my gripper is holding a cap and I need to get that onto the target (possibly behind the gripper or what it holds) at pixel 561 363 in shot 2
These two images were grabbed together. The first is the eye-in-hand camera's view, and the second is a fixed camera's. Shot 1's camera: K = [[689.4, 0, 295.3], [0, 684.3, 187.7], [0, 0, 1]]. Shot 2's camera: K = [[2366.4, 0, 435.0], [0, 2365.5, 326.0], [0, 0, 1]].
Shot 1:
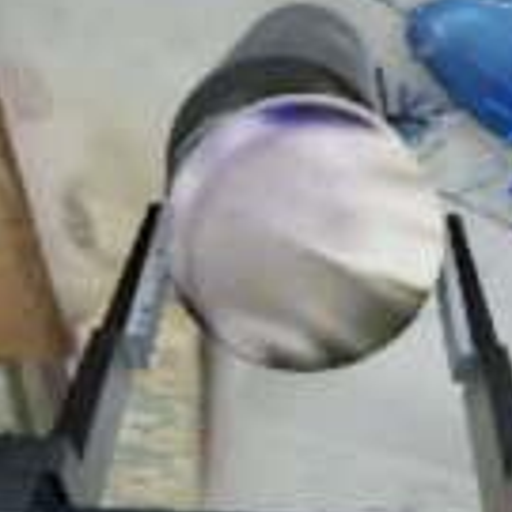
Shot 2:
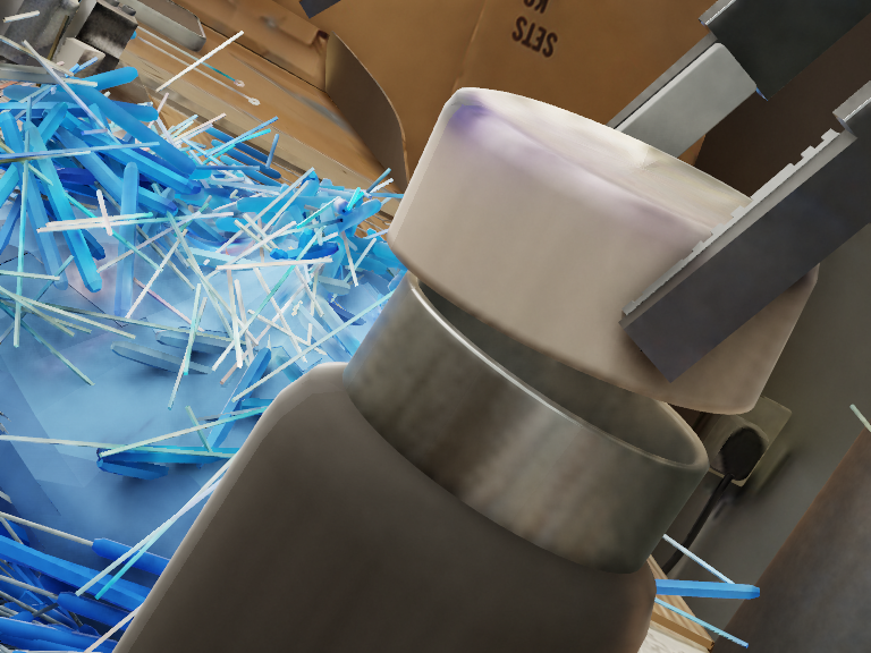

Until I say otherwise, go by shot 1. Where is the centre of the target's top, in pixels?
(267, 204)
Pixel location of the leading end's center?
(305, 217)
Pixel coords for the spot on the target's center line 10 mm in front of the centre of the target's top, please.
(263, 218)
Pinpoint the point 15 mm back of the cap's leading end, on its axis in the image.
(302, 232)
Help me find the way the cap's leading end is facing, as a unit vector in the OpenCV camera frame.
[0.05, -0.22, 0.97]
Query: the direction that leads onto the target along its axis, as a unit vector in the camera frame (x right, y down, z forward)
[0.06, -0.35, 0.93]
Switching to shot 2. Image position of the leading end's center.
(571, 315)
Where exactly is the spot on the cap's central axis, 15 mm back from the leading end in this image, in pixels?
(608, 236)
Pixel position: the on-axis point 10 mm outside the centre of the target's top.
(594, 313)
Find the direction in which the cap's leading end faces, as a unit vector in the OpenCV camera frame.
[-0.40, 0.88, 0.24]
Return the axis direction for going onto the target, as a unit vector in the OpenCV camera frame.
[-0.53, 0.82, 0.21]
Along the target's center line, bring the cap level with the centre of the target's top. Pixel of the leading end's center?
(553, 343)
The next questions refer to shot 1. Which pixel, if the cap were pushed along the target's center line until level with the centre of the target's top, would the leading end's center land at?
(306, 209)
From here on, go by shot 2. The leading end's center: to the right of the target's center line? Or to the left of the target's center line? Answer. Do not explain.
left
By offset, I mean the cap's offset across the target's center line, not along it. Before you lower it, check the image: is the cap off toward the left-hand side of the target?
Yes
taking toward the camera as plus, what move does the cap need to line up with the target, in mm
+10.7 mm
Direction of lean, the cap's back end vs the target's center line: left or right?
left
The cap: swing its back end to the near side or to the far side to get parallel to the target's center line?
far side
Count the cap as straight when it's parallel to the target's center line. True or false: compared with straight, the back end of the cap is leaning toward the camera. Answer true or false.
true
